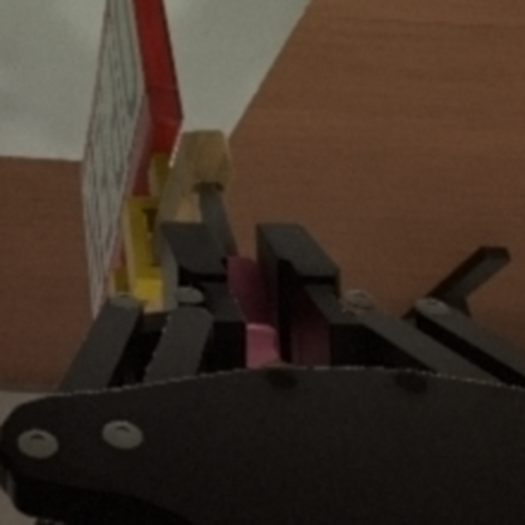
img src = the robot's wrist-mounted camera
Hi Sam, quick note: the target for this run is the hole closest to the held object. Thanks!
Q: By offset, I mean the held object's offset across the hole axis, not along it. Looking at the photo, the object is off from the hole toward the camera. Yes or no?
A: Yes

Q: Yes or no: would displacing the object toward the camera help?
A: No

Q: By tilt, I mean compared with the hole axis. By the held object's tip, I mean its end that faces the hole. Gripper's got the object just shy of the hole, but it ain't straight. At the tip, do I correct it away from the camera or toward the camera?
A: Toward

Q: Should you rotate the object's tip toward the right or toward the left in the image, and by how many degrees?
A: Toward the right, 3.6°
